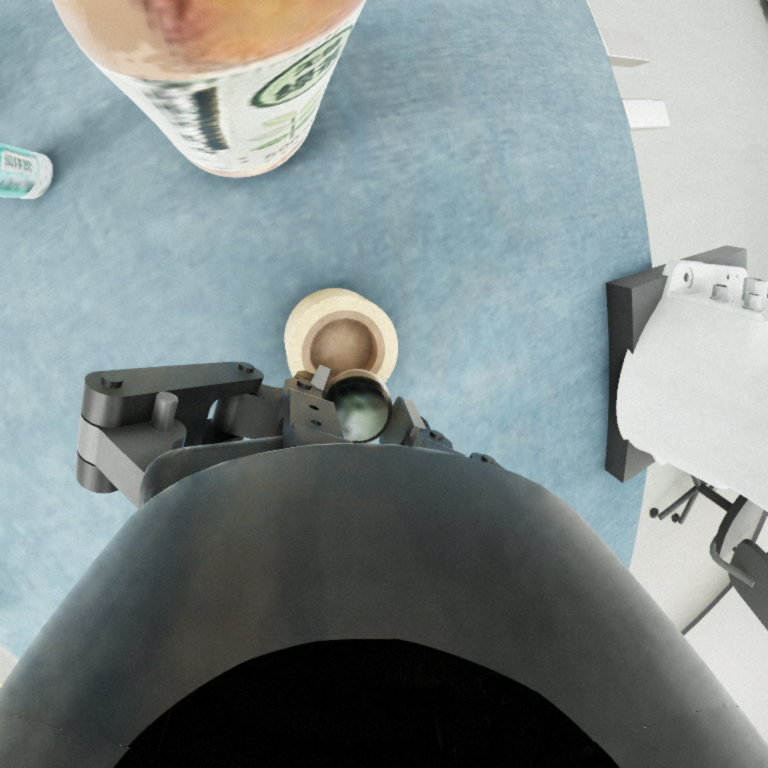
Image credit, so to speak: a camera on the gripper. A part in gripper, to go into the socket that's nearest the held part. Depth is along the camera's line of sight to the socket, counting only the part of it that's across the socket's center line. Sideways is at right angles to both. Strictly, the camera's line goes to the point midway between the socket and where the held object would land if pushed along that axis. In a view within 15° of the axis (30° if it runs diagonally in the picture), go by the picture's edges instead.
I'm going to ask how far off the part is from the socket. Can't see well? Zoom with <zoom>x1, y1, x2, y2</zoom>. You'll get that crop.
<zoom>240, 300, 460, 520</zoom>
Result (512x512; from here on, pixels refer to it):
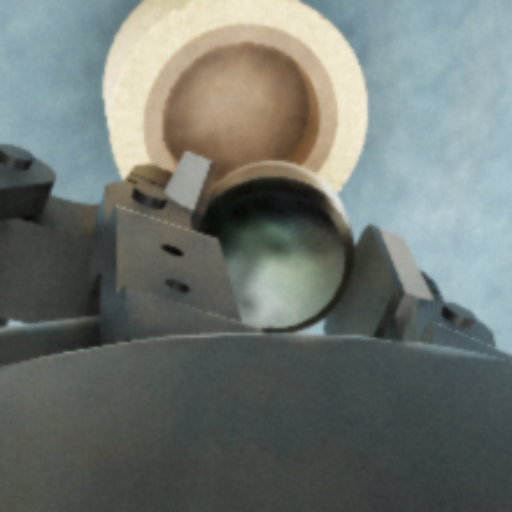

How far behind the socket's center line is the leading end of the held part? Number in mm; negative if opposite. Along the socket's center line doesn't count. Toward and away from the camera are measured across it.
+17.5

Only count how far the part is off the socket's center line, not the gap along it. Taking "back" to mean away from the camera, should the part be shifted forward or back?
forward

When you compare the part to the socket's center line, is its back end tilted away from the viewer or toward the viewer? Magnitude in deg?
10° toward

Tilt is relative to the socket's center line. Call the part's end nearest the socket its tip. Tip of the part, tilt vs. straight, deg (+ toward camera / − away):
-10°

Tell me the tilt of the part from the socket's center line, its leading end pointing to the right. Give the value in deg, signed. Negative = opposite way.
+8
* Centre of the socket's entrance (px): [242, 122]
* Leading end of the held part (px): [271, 237]
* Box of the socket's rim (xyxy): [162, 43, 319, 196]
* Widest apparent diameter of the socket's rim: 161 px
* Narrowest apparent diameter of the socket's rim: 150 px
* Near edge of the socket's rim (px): [202, 54]
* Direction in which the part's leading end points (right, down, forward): [-0.08, -0.27, 0.96]
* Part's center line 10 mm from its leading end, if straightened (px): [283, 258]
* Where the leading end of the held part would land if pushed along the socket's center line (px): [255, 208]
